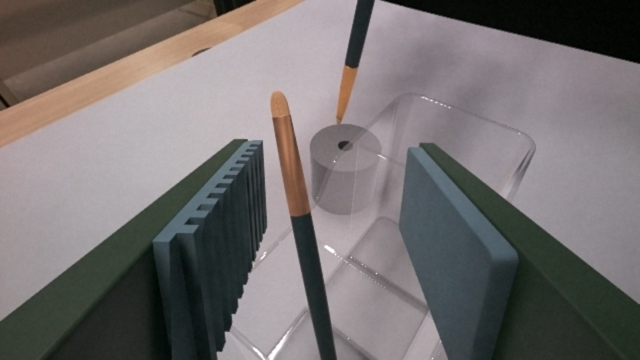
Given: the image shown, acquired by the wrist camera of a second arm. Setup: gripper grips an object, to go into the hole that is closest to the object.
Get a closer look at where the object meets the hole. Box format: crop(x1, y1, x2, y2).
crop(290, 70, 390, 170)
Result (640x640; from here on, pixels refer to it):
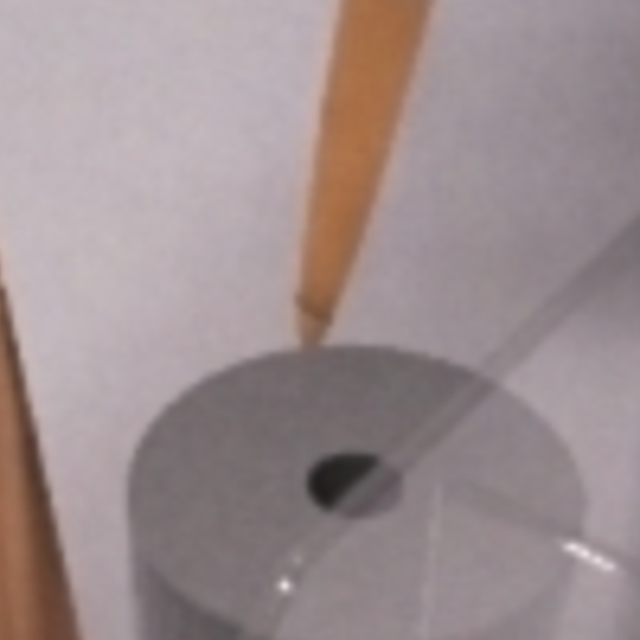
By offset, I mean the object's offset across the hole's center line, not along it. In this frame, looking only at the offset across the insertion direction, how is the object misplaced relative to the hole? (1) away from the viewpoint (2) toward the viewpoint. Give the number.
2
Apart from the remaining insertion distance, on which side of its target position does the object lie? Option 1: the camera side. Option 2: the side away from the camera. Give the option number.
1
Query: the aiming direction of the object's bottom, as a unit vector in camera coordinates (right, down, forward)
[-0.13, 0.61, 0.78]
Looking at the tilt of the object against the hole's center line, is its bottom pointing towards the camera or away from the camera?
Away
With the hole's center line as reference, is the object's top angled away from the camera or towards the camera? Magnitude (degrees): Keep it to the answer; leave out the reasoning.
Towards, 4 deg
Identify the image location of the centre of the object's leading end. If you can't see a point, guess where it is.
(305, 354)
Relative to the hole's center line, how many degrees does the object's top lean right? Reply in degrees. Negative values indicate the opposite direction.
7
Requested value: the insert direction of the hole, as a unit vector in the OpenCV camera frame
[0.00, 0.67, 0.74]
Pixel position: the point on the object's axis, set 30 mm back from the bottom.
(365, 90)
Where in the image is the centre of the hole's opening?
(355, 484)
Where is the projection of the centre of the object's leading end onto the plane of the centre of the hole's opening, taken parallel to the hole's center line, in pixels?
(298, 492)
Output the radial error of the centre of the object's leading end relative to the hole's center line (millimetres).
6 mm
